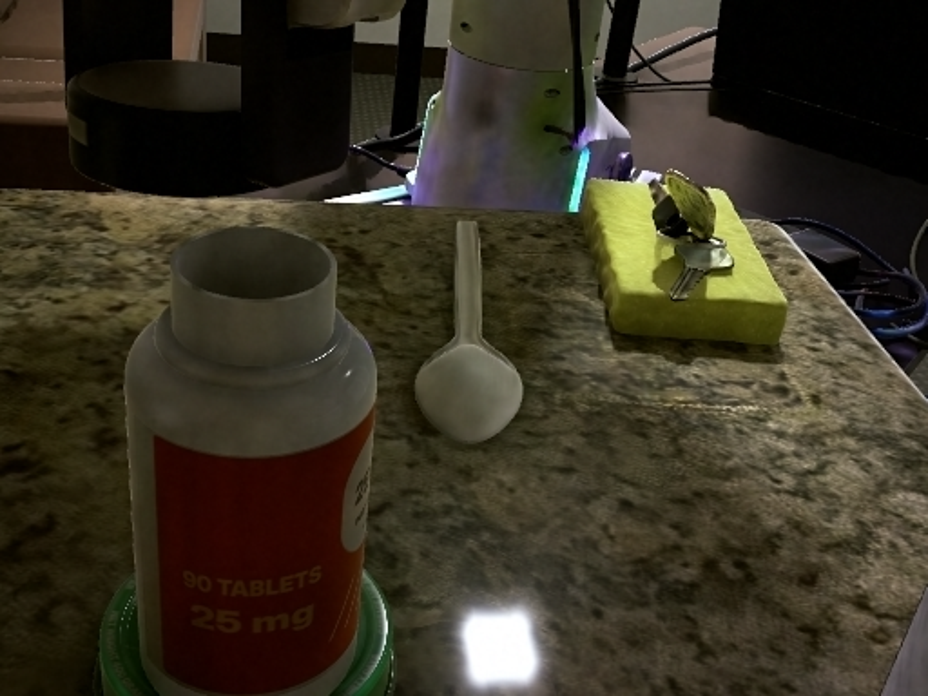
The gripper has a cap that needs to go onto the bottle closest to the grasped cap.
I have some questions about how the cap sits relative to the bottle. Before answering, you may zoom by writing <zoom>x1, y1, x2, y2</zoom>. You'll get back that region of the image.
<zoom>0, 0, 510, 510</zoom>
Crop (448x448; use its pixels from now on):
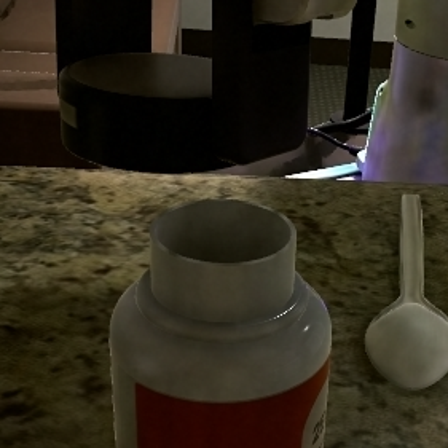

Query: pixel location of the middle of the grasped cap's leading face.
[163, 142]

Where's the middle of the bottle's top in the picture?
[223, 230]

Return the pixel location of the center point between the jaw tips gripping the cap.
[179, 131]

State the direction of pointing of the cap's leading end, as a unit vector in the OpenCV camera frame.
[-0.10, 0.89, 0.44]

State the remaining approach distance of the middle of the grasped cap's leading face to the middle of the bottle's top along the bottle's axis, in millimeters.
19.3 mm

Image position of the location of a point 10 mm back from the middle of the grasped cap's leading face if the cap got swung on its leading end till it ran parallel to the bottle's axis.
[162, 96]

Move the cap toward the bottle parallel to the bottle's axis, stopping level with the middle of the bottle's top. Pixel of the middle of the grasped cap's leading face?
[165, 225]

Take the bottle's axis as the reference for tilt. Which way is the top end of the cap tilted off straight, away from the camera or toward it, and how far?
Away from the camera, 5.3 degrees

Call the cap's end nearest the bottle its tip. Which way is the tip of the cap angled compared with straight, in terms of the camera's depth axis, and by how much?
Toward the camera, 5.3°

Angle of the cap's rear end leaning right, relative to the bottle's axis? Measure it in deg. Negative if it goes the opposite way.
0.6
